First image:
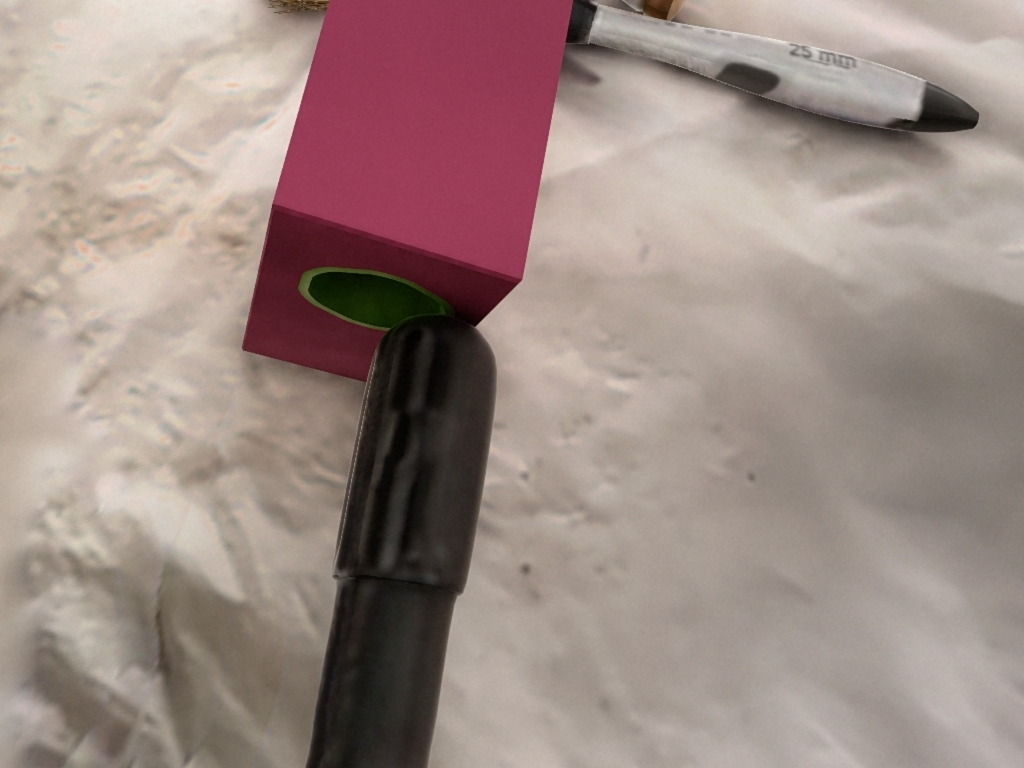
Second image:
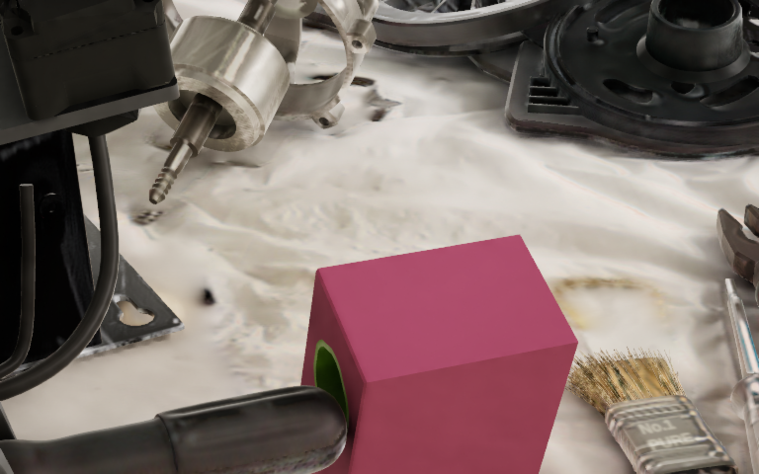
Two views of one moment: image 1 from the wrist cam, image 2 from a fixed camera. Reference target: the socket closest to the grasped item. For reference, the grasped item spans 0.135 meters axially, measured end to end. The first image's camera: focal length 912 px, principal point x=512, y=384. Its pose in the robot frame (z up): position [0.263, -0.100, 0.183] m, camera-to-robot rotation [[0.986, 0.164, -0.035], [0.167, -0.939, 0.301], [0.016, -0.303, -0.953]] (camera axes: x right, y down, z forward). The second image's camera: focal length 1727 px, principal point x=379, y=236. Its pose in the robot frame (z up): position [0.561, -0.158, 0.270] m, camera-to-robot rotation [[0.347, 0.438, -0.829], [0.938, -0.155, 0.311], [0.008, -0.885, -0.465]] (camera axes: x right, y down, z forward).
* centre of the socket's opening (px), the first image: x=376, y=302
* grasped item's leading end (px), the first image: x=442, y=323
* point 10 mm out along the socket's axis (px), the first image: x=363, y=360
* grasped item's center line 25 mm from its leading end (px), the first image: x=418, y=474
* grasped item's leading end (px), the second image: x=340, y=422
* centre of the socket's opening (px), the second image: x=330, y=392
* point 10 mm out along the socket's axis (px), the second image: x=290, y=400
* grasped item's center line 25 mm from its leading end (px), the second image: x=238, y=443
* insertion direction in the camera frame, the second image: [0.94, -0.15, 0.31]
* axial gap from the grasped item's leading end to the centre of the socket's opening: 1.4 mm
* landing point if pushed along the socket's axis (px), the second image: x=346, y=420
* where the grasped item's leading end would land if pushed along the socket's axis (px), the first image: x=444, y=316

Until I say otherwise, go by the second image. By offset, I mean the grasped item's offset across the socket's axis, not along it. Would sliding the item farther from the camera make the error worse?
No

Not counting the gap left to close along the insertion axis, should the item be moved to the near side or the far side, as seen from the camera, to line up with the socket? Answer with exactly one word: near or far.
far

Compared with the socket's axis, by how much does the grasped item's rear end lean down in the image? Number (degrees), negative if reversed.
0

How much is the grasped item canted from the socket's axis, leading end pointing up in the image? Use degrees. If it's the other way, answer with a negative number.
0

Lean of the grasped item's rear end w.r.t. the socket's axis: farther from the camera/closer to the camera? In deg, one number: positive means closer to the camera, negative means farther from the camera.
3

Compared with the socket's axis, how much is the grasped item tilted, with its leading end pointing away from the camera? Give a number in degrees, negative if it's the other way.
3
